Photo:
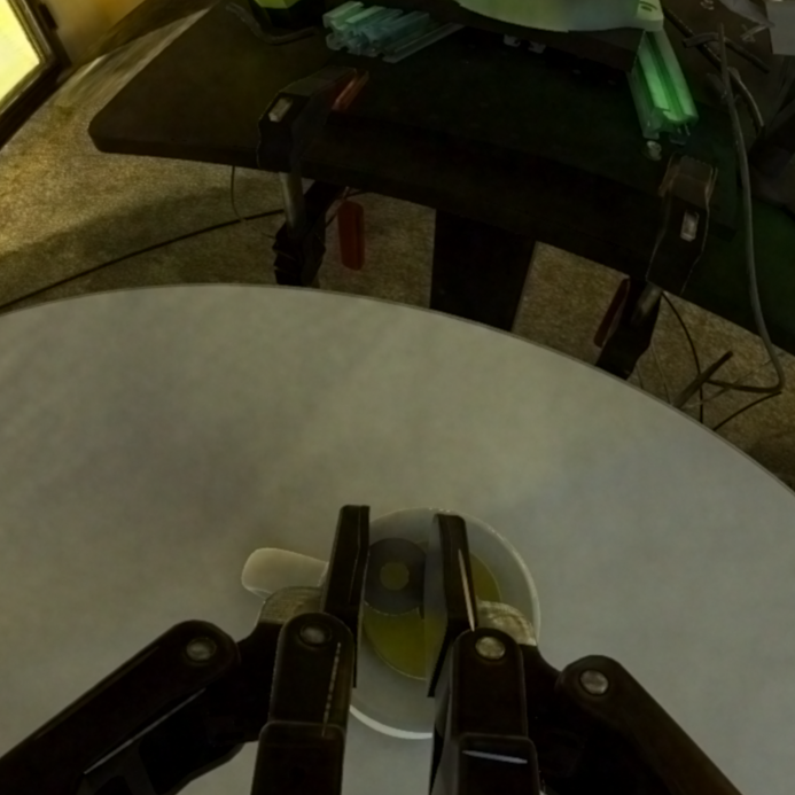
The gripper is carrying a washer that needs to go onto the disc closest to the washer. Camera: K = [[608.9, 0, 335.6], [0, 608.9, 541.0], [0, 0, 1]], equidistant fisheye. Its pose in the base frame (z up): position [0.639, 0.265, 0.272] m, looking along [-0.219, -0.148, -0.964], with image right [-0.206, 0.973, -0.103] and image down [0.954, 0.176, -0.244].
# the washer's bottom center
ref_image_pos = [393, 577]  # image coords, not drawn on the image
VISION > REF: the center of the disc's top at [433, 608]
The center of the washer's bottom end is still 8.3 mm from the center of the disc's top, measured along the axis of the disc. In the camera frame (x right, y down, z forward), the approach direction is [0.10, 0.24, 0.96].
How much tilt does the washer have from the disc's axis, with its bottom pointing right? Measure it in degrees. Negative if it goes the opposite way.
-5
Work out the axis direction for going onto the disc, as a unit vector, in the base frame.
[0.00, 0.00, -1.00]
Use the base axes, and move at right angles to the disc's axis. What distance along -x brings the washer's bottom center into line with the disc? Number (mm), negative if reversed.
-4.6
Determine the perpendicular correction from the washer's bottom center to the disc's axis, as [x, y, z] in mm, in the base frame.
[4.6, 11.0, 0.0]
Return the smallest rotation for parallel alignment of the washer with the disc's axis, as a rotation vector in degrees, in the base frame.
[5, -1, 0]
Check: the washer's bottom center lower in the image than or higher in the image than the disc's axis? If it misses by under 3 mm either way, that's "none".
higher
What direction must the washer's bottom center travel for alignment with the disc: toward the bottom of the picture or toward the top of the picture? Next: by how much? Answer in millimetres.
down, 6.8 mm
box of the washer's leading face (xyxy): [355, 539, 432, 615]
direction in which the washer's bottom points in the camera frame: [0.02, 0.21, 0.98]
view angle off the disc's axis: 8°
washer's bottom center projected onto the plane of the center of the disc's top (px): [394, 583]
